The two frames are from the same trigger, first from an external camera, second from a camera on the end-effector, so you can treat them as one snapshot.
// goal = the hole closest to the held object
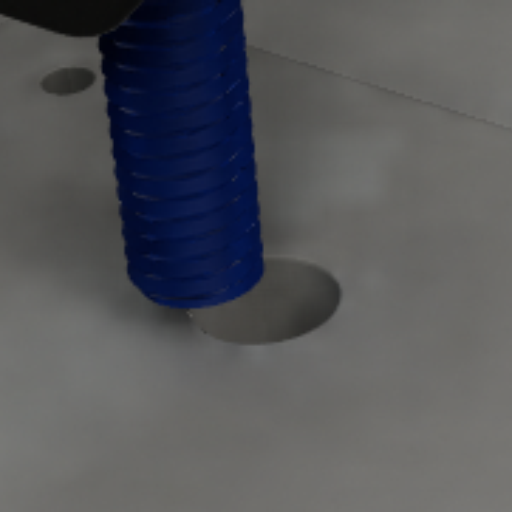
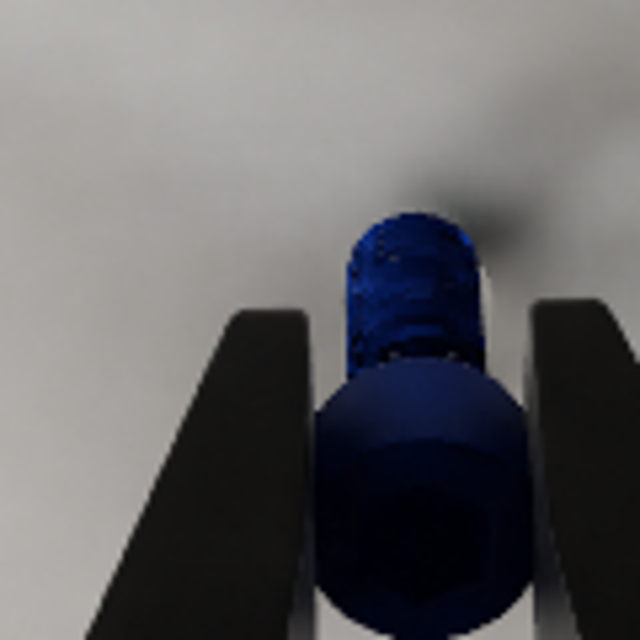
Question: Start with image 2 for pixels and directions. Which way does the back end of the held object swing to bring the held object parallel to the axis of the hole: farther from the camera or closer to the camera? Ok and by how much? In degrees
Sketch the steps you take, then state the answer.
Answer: Leading end at (412, 266)
20 mm back along its center line: (420, 452)
If it were straight, that would be at (418, 450)
The difference has a component of 1.9 px farther from the camera
At about 15.87 px/mm, that's 1.9 / 15.87 = 0.1 mm
Its back end leans asin(0.1 / 20) = 0° that way
Answer: 0 deg

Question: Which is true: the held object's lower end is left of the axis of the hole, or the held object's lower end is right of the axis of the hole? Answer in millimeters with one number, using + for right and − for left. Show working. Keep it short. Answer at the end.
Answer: Leading end at (412, 266), hole at (418, 302)
Gap along the axis ≈ 2.3 mm
Pushed straight in, it lands at (412, 248)
Its miss has a component of 4.5 px left
Scale that way ≈ 15.96 px/mm
Offset = 4.5 / 15.96 = 0.3 mm
Answer: -0.3

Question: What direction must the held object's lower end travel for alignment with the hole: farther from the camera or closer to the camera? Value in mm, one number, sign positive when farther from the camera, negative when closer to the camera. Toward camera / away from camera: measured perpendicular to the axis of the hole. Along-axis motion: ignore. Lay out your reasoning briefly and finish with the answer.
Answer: Image 2: leading end at (412, 266), hole at (418, 302)
Image 1: leading end at (195, 272), hole at (264, 298)
Let g be the gap along the axis, d the offset away from image 2's camera, and s the offset to the right in image 2
s ≈ -0.3 mm
In image 2 it looks -2.2 mm out along the axis: 0.5 g + 0.86 d = -2.2
In image 1 it looks 1.9 mm out along the axis: 0.84 g - 0.05 d + 0.54 s = 1.9
Solving: g = 2.2 mm, d = -3.9 mm
Answer: 3.9

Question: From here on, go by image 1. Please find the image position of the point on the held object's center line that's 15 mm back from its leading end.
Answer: (170, 32)

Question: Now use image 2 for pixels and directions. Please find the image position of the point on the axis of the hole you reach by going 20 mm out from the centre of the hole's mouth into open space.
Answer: (424, 486)

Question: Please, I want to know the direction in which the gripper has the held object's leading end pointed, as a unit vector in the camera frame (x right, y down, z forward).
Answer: [-0.01, -0.32, 0.95]

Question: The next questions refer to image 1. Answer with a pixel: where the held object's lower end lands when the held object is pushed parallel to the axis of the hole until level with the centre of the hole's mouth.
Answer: (199, 305)

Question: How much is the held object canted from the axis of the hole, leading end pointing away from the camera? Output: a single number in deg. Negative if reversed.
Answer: 0
